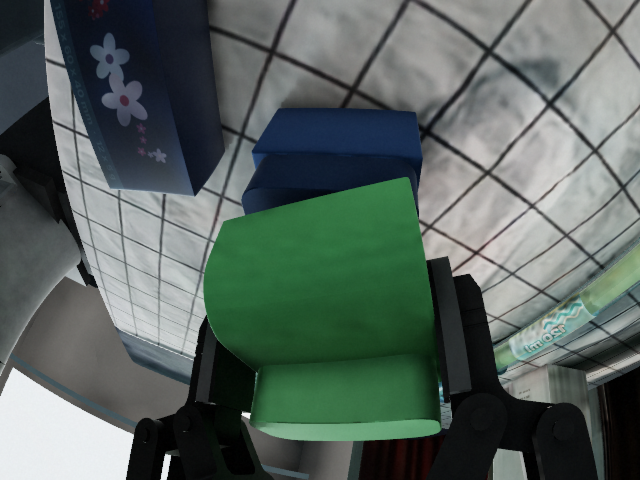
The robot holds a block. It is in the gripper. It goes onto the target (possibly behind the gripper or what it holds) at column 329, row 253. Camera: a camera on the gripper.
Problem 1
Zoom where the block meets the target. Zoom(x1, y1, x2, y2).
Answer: zoom(210, 100, 550, 440)
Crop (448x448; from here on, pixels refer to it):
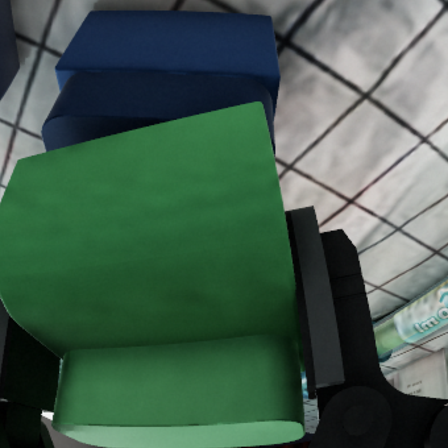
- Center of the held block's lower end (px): (169, 215)
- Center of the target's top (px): (158, 201)
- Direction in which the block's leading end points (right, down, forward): [0.08, -0.71, 0.70]
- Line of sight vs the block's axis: 50 deg
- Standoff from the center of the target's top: 0.0040 m
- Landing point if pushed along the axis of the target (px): (171, 204)

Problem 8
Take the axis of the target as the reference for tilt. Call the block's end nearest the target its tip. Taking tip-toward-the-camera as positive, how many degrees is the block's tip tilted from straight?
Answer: -3 degrees

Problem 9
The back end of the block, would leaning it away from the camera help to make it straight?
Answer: Yes

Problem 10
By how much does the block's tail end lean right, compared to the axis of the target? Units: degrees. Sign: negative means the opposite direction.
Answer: 5

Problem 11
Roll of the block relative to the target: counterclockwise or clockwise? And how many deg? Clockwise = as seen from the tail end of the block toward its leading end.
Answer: Counterclockwise, 17 deg

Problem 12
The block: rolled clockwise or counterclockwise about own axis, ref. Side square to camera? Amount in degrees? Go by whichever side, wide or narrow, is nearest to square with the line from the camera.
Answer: Counterclockwise, 20 deg

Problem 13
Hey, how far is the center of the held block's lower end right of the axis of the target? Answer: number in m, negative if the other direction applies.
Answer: 0.0038

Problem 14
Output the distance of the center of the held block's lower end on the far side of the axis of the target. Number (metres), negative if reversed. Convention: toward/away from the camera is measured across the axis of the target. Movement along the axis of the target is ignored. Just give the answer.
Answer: 0.0003
